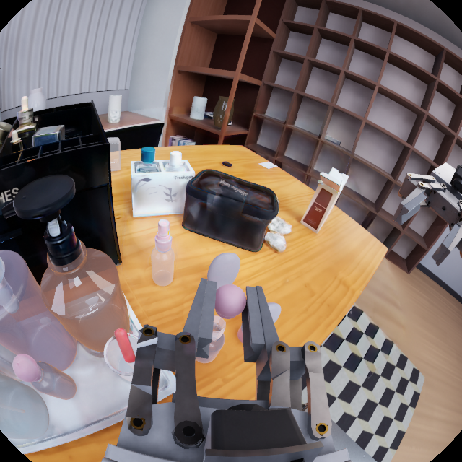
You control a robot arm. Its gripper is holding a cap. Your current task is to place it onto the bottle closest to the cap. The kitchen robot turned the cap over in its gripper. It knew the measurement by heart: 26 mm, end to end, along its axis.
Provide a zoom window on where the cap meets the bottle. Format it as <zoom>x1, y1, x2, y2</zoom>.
<zoom>170, 260, 270, 360</zoom>
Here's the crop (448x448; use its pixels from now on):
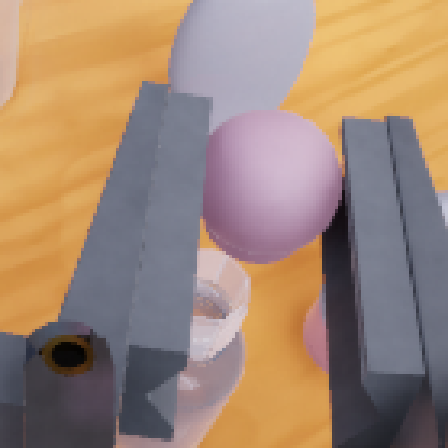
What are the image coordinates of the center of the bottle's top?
(208, 285)
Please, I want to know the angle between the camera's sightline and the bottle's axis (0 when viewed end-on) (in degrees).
27.1°
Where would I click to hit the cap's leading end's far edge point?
(273, 176)
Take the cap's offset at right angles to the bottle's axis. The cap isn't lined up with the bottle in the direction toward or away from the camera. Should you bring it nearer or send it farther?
Nearer
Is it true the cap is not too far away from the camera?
No
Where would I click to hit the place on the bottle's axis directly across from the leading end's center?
(237, 219)
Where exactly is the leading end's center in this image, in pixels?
(255, 217)
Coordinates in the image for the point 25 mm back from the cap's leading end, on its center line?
(279, 144)
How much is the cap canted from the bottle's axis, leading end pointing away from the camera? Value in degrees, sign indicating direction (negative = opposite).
2.5
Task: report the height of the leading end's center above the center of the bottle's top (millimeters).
28.8 mm
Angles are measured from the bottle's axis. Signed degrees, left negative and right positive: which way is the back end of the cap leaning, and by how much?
-3.1°
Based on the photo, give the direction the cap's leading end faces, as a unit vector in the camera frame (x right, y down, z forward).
[-0.17, 0.75, 0.64]
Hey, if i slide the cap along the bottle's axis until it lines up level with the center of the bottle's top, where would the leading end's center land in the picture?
(225, 283)
